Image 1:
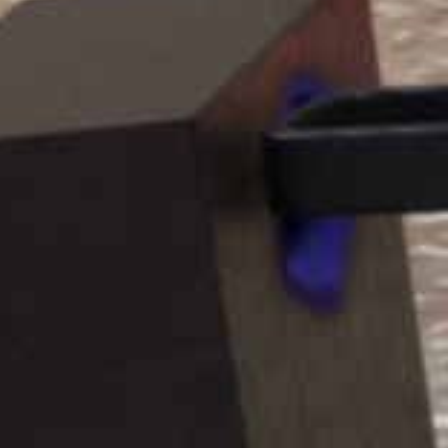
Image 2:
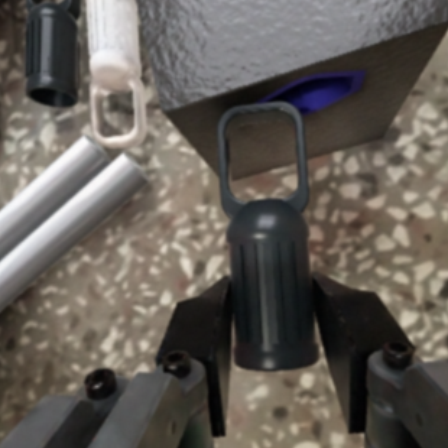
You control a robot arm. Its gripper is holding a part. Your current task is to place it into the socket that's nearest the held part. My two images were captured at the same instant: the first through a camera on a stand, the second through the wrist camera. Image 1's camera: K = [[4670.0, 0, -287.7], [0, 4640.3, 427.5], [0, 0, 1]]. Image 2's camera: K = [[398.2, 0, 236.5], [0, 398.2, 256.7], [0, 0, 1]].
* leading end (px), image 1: [290, 153]
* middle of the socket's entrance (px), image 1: [312, 191]
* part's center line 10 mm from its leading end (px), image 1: [368, 149]
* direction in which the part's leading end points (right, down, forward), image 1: [-0.85, 0.01, 0.53]
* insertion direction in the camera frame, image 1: [-0.92, 0.08, 0.38]
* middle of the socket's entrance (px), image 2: [305, 98]
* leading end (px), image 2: [258, 108]
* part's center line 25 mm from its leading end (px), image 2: [264, 184]
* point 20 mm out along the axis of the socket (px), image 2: [320, 153]
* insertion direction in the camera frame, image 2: [-0.24, -0.97, 0.08]
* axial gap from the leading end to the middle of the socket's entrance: 2.5 mm
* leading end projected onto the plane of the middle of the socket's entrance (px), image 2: [256, 101]
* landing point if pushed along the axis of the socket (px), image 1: [269, 155]
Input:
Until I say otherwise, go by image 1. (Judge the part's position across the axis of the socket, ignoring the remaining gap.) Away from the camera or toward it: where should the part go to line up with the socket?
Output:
Away from it
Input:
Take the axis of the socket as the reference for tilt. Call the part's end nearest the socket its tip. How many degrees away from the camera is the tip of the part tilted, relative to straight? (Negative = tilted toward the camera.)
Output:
10°
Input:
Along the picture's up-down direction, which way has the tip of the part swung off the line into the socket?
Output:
Upward
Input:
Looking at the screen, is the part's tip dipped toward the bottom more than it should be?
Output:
No
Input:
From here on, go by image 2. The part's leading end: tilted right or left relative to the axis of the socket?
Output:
right
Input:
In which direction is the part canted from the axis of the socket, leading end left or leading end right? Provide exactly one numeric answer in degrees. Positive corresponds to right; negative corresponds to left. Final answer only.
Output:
10
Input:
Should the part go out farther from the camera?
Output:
Yes
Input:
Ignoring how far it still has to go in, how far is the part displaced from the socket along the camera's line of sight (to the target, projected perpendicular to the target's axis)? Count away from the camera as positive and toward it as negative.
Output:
-9.7 mm
